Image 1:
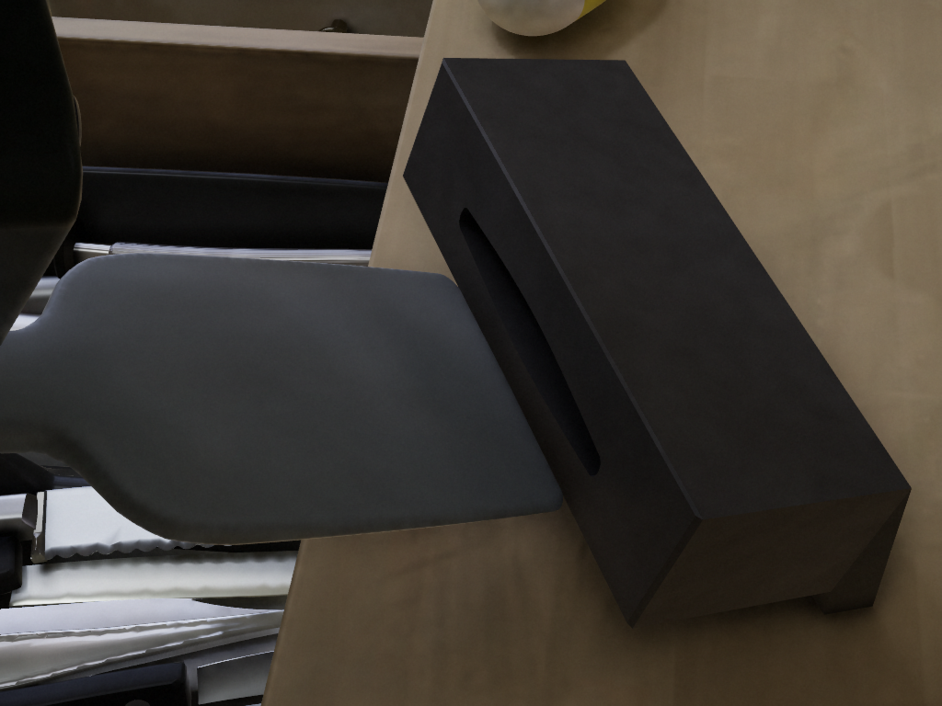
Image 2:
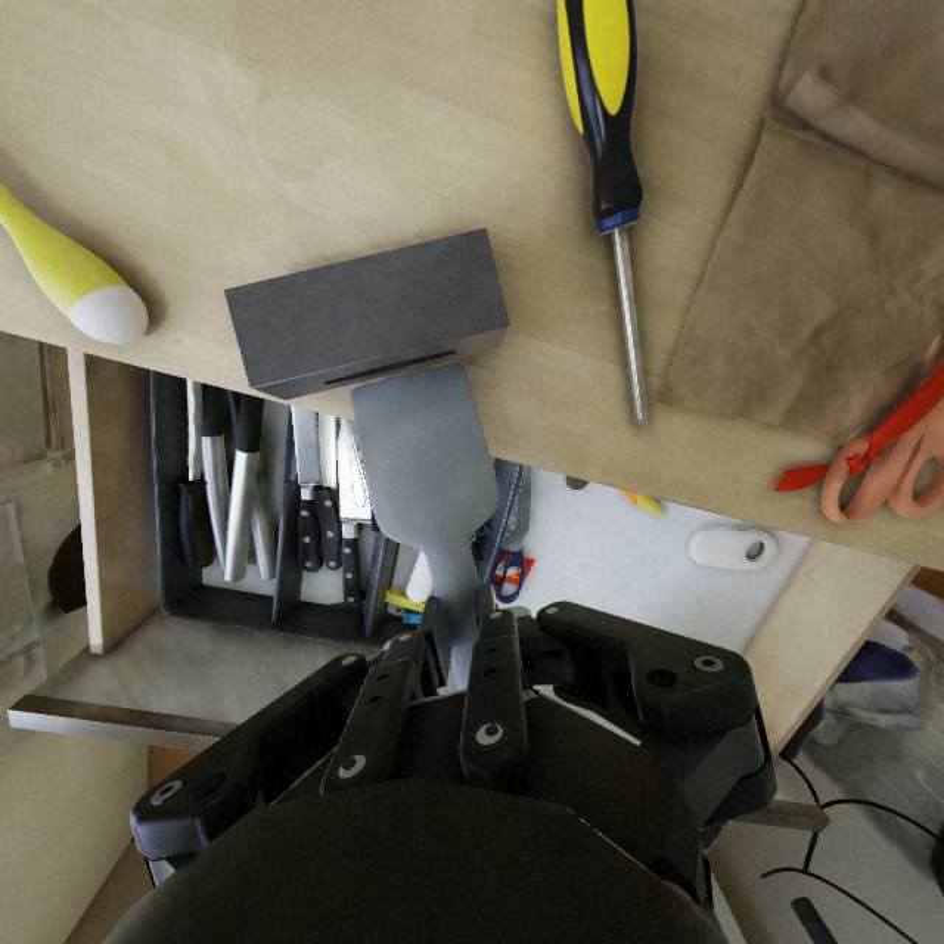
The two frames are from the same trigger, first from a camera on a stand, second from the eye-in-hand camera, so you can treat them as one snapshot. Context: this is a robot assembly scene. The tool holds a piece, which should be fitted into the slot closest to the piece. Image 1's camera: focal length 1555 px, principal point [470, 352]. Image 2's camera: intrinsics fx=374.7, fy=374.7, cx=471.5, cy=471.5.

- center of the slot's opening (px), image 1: [525, 333]
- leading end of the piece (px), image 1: [508, 384]
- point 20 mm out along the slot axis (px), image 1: [419, 341]
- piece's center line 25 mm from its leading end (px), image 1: [379, 387]
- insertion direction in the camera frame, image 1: [0.89, -0.07, 0.46]
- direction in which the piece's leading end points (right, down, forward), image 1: [0.85, -0.01, 0.53]
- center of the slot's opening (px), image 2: [391, 367]
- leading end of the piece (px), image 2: [405, 374]
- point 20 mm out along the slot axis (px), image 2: [402, 411]
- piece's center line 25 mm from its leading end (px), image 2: [418, 426]
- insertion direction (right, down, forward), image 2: [-0.24, -0.97, -0.03]
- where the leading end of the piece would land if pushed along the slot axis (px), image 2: [404, 369]
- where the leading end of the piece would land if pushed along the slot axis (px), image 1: [521, 382]

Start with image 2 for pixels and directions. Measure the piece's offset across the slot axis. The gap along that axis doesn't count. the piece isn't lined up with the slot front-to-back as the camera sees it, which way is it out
back, away from the camera

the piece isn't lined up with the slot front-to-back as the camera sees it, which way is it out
back, away from the camera

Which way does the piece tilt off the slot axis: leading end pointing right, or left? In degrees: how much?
0°

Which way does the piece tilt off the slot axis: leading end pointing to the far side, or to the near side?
far side

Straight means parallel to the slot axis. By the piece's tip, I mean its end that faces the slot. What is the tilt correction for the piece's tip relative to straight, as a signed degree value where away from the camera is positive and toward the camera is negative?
-6°

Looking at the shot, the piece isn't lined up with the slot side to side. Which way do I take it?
Left

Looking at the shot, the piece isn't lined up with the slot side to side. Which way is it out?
Right
